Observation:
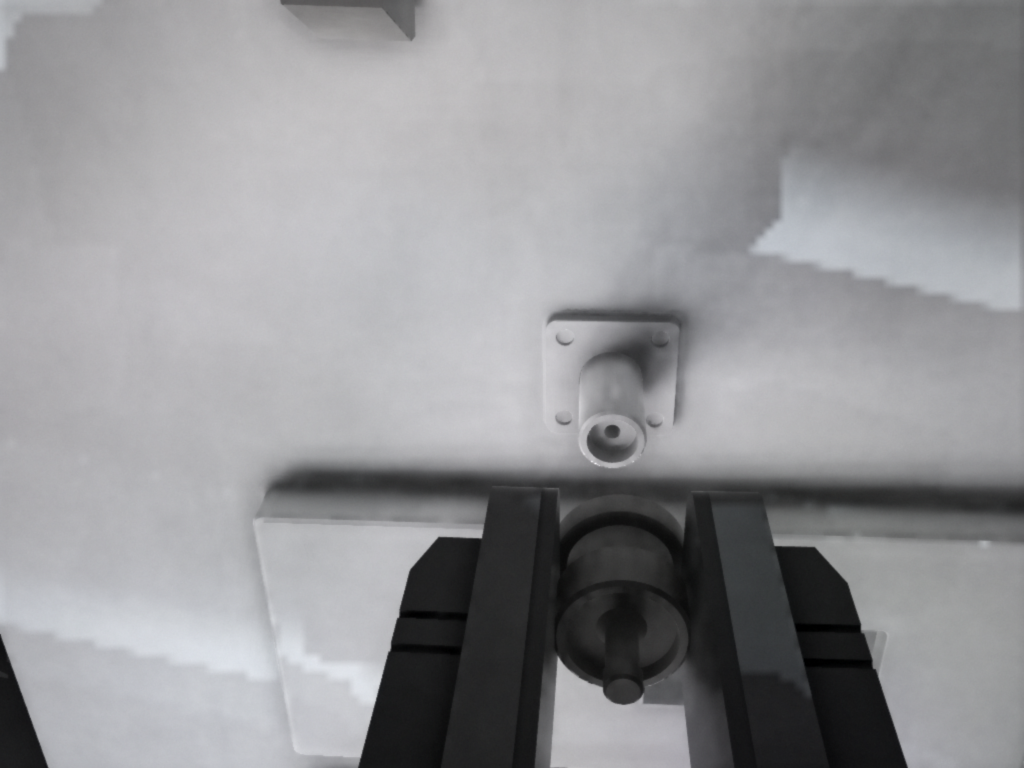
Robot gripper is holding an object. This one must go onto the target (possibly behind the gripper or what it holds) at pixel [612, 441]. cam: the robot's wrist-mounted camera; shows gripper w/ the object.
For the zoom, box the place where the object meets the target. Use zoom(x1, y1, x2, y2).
zoom(370, 210, 900, 740)
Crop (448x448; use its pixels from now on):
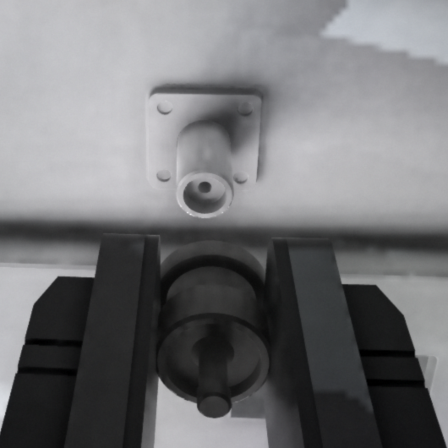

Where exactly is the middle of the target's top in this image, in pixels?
[204, 195]

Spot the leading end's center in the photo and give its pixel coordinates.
[210, 286]

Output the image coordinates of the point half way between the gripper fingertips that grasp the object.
[213, 334]

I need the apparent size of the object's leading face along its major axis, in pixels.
114

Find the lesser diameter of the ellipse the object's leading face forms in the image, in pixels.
93

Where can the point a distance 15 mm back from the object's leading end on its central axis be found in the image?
[212, 362]

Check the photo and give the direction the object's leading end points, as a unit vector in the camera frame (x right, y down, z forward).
[0.08, -0.44, 0.89]

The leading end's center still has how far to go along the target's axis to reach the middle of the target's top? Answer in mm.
15.0 mm

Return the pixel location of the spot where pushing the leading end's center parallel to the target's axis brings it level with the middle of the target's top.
[208, 220]

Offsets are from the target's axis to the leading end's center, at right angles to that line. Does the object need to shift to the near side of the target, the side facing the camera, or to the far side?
near

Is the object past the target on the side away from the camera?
Yes

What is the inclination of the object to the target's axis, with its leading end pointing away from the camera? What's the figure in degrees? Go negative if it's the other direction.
4

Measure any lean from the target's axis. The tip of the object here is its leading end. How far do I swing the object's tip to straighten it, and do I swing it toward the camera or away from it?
4°, toward the camera
